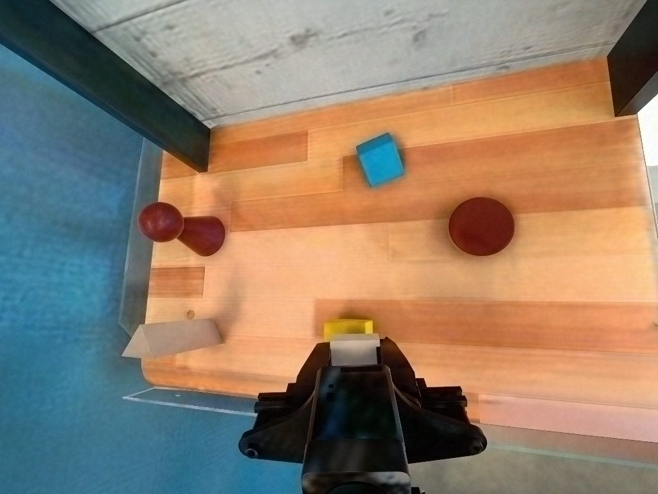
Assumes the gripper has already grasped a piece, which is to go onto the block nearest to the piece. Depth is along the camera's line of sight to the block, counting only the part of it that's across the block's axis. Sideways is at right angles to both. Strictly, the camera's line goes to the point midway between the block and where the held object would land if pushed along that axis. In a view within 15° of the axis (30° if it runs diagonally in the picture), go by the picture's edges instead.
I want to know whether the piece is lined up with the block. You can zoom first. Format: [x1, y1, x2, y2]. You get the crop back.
[270, 270, 410, 410]
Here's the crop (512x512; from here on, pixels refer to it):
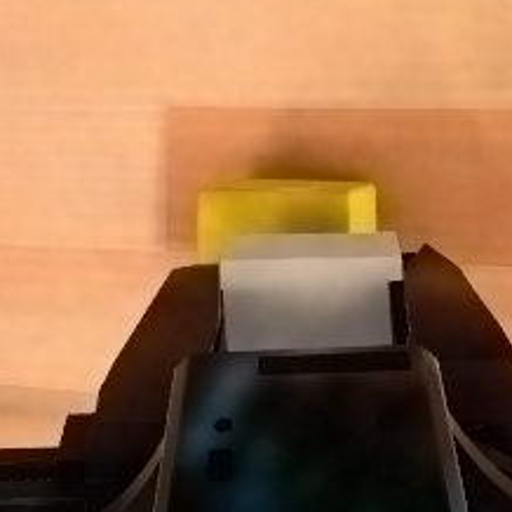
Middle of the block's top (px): x=270, y=271
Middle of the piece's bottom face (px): x=313, y=318
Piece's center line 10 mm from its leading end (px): x=313, y=340
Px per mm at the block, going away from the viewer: 5.3
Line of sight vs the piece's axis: 19 degrees
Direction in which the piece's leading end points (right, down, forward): [0.08, 0.00, 1.00]
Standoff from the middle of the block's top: 12 mm
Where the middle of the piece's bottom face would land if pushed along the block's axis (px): x=327, y=307
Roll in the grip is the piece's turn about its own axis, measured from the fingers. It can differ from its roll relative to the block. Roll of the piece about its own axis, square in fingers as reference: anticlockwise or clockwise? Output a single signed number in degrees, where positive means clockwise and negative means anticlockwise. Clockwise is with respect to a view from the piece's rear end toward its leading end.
2
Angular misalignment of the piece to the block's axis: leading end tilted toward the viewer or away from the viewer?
Away
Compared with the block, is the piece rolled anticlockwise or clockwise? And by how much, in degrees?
Anticlockwise, 1 degree
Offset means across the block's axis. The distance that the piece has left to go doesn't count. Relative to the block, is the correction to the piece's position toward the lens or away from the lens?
Away from the lens
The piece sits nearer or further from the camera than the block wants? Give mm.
Nearer, 6 mm.
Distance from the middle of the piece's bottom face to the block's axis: 12 mm
